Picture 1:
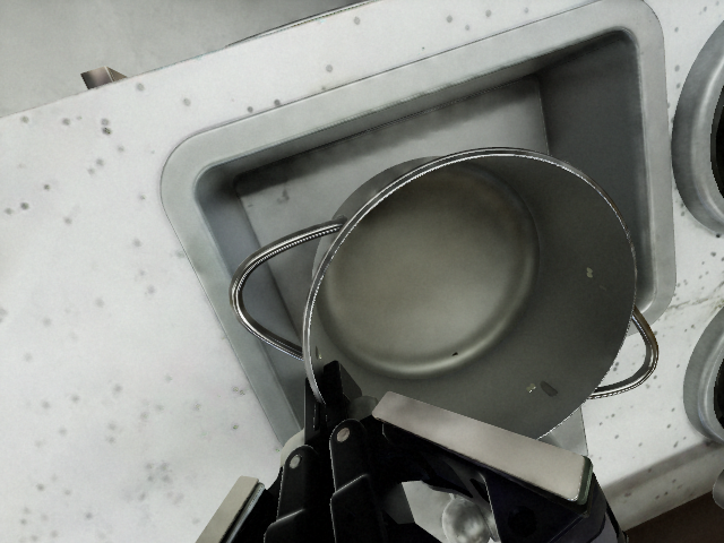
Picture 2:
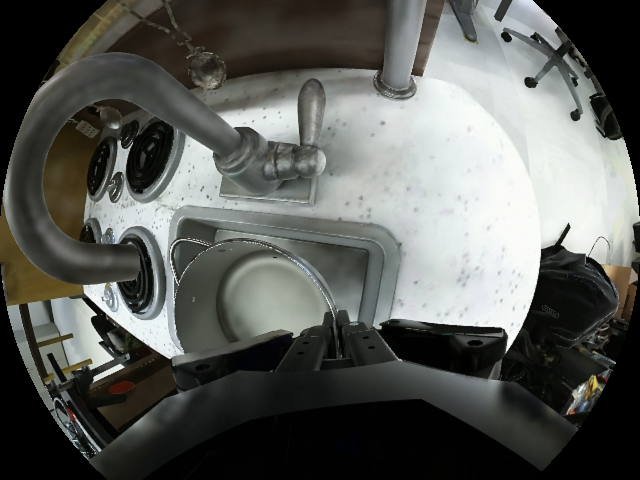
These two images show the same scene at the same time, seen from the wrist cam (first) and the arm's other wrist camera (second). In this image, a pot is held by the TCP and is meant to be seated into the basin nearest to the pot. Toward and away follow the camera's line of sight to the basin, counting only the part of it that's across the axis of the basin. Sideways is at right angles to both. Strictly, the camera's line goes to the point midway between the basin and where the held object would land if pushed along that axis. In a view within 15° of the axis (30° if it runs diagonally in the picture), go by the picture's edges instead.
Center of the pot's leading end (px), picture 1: [426, 274]
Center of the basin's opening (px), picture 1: [461, 252]
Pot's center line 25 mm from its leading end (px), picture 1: [444, 293]
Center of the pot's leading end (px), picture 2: [272, 312]
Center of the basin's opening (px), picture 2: [253, 307]
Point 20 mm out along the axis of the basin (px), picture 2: [243, 313]
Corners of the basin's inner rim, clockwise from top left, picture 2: [178, 215], [386, 242], [354, 396], [176, 340]
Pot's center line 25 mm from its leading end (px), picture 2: [262, 320]
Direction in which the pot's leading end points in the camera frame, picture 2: [0.13, 0.04, 0.99]
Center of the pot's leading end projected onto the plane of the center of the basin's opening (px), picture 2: [274, 310]
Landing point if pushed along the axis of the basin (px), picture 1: [423, 271]
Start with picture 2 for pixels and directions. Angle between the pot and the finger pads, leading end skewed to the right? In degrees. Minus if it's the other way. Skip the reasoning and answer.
4
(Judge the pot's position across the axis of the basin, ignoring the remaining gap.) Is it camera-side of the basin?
Yes.
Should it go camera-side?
No.
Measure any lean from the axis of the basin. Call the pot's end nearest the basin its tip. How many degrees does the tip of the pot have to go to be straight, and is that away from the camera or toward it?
4°, toward the camera
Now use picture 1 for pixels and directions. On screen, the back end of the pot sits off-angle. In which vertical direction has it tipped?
Down
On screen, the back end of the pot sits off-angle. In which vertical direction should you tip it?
Up
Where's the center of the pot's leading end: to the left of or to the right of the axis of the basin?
Left
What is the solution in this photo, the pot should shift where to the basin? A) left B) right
B
